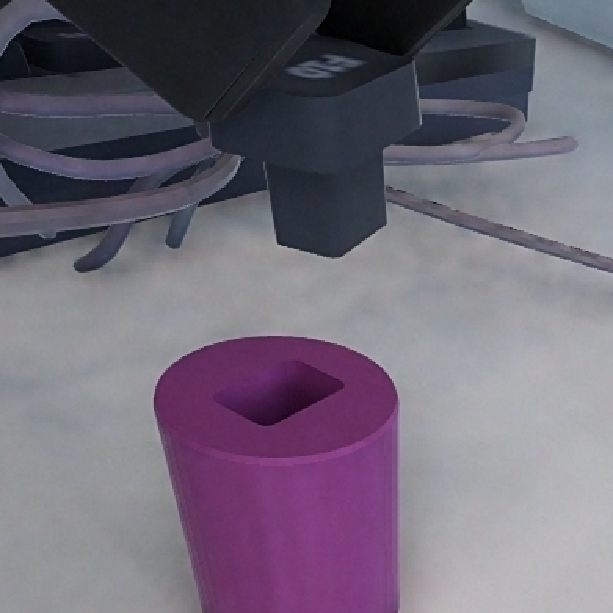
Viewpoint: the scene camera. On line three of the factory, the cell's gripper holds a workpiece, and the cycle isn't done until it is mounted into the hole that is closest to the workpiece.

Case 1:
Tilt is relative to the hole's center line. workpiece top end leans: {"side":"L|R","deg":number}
{"side":"L","deg":3}
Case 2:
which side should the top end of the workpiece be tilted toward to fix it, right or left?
right
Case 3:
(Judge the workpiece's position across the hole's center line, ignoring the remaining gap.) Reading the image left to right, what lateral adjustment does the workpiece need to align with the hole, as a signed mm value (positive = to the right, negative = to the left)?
-5.3 mm
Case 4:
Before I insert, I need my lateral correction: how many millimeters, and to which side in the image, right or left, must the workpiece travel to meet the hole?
5.3 mm, left
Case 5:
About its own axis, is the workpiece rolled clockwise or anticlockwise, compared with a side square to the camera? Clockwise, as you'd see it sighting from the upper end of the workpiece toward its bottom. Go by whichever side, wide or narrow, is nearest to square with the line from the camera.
clockwise
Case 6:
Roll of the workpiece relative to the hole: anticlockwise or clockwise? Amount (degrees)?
13° anticlockwise
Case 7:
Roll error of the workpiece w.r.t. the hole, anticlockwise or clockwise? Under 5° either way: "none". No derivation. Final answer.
anticlockwise
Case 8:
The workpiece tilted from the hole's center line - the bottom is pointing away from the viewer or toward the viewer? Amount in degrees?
0°
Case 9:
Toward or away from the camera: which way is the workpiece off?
Away from the camera
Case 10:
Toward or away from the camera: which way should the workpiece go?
Toward the camera
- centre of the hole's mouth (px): (280, 391)
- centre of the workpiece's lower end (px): (333, 231)
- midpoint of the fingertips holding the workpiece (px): (356, 50)
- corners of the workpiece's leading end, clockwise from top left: (272, 243), (330, 206), (391, 221), (337, 260)
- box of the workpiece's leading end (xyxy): [272, 206, 391, 260]
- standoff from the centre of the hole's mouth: 13.5 mm
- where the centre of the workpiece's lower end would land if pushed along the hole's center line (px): (342, 382)
